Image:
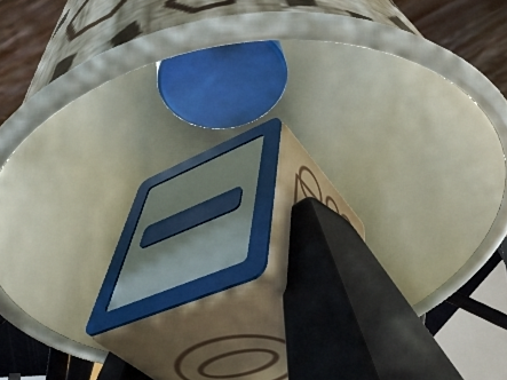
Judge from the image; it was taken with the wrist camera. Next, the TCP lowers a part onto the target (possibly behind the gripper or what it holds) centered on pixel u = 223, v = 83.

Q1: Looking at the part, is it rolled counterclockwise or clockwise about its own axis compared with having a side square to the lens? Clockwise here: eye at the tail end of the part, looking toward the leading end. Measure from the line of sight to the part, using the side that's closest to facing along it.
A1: Counterclockwise

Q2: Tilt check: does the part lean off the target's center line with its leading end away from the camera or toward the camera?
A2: Away

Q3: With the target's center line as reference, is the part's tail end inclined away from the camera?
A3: No

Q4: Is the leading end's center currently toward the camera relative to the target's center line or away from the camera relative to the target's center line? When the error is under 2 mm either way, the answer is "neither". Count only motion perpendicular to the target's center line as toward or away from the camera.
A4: neither

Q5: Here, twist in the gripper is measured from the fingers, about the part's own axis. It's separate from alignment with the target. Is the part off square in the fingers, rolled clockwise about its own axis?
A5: Yes

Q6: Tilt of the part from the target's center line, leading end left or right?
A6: Right

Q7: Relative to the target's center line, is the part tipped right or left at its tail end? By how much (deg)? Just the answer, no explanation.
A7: Left, 10 degrees
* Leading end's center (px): (256, 203)
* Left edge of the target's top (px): (158, 94)
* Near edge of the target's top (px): (213, 28)
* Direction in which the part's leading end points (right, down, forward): [0.05, -0.64, 0.76]
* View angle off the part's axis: 48 degrees
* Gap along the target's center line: 35 mm
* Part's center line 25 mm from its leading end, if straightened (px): (280, 337)
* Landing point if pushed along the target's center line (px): (234, 83)
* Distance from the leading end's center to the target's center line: 3 mm
